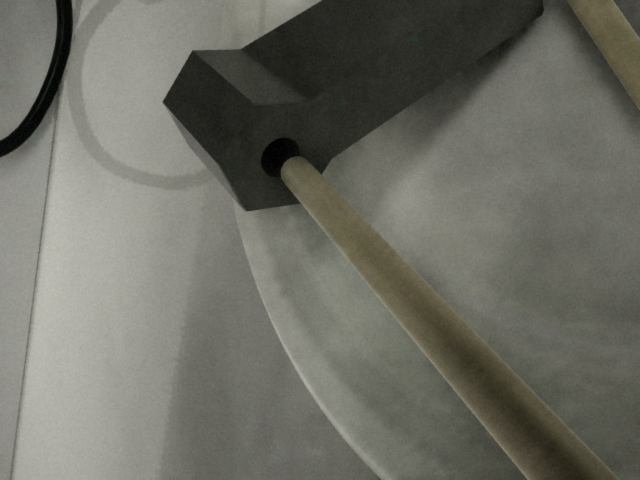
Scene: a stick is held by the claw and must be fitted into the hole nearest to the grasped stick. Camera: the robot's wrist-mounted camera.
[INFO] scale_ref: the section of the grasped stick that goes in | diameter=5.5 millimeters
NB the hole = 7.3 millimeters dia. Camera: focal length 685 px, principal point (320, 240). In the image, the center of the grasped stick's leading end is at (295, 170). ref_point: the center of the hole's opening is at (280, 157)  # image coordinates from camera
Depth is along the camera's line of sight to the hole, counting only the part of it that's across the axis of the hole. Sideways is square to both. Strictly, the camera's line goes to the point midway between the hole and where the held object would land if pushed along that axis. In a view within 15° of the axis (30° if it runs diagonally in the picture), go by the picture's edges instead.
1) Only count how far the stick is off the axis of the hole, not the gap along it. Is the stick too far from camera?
Yes

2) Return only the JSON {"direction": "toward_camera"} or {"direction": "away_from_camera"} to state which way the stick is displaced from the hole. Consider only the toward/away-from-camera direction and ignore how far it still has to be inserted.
{"direction": "away_from_camera"}
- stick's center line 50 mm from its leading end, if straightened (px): (485, 349)
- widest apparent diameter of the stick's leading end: 32 px
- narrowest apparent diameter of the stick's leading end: 29 px
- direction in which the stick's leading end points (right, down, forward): [-0.33, -0.42, 0.84]

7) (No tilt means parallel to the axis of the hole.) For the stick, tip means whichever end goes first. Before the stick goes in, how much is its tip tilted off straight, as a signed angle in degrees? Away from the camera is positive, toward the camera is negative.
+12°
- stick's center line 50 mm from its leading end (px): (430, 322)
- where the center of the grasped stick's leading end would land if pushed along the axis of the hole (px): (291, 167)
